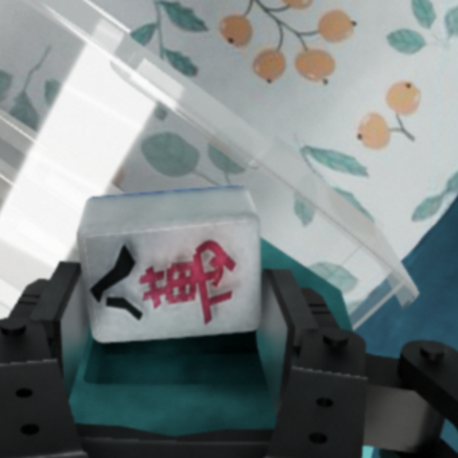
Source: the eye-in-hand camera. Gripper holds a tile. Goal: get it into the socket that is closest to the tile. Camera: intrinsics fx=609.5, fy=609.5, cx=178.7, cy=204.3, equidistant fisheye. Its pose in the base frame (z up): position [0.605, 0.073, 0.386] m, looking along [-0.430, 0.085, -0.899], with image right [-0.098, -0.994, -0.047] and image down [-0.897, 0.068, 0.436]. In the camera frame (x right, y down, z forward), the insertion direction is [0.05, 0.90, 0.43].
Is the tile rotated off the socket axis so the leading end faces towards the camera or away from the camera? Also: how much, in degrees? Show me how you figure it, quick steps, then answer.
If it were straight, the tile would be seen about 54° from end-on
It's seen about 57° from end-on
Its tail end leans 57 - 54 = 3° away from the camera, so its leading end points towards the camera
Final answer: towards, 3°

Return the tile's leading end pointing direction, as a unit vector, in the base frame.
[-1.00, 0.03, 0.06]

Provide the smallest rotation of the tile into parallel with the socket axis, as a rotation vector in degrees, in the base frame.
[0, -4, -1]

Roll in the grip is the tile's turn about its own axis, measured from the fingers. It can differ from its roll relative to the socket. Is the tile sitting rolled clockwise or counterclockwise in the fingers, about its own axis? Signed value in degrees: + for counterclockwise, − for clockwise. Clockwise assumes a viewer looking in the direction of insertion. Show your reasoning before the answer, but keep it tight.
Across its leading end, its midline runs from (97,323) to (255,311)
Square in the fingers, that would run from (97,322) to (255,313)
So it's rolled about 2° counterclockwise
Final answer: 2

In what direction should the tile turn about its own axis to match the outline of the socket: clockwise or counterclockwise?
clockwise

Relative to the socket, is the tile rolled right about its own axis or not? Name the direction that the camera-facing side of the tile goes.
yes

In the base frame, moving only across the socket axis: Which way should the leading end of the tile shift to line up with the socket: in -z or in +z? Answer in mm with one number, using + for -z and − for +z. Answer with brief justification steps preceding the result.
Move right ≈ -0.1 mm, along [-0.04, -0.99, -0.09]
Move away from the camera ≈ -4.8 mm, along [0.00, 0.09, -1.00]
z: -0.1 × -0.09 + -4.8 × -1.0 = 4.8 mm
Final answer: -4.8

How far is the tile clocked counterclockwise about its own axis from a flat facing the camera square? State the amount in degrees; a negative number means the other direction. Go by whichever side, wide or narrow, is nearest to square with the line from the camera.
-1

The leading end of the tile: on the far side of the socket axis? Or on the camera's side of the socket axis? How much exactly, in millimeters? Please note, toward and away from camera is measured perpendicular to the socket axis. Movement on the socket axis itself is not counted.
far side, 4.8 mm

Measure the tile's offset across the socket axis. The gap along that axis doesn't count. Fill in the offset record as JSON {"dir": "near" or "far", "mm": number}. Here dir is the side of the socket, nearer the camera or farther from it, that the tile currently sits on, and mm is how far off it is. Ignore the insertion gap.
{"dir": "far", "mm": 4.8}
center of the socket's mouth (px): (178,351)
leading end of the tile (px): (176,318)
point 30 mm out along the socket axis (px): (171,256)
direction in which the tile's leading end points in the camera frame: [0.07, 0.92, 0.37]

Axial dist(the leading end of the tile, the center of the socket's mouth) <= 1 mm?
no
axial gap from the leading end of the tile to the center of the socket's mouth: 7.8 mm
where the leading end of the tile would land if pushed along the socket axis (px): (177,340)
